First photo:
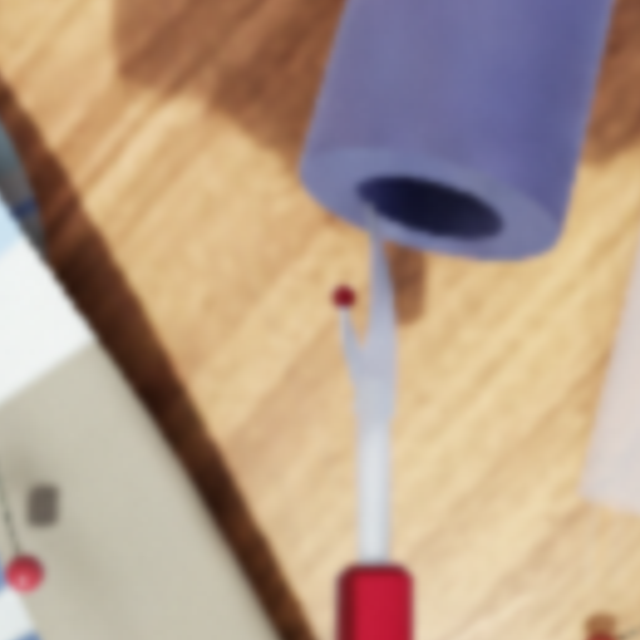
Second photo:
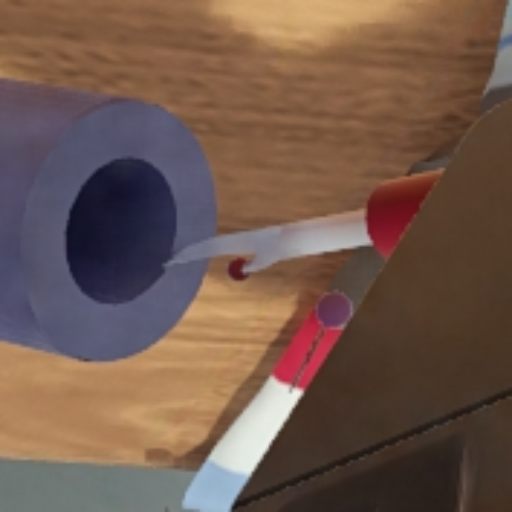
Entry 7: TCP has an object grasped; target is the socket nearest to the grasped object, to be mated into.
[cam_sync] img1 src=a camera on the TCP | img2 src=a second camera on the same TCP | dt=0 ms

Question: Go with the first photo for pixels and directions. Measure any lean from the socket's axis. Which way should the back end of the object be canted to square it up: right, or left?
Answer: It should be canted left.
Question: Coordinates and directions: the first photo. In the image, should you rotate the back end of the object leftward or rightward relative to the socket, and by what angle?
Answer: Leftward, 16°
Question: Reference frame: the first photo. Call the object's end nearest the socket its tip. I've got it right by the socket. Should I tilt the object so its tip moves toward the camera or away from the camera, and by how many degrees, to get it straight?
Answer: Tip away from the camera, 9°
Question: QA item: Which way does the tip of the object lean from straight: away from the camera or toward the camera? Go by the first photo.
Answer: The tip leans 9° toward the camera.
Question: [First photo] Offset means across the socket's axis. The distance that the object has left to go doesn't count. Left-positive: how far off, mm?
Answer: 4.4 mm
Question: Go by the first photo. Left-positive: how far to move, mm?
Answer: -4.4 mm
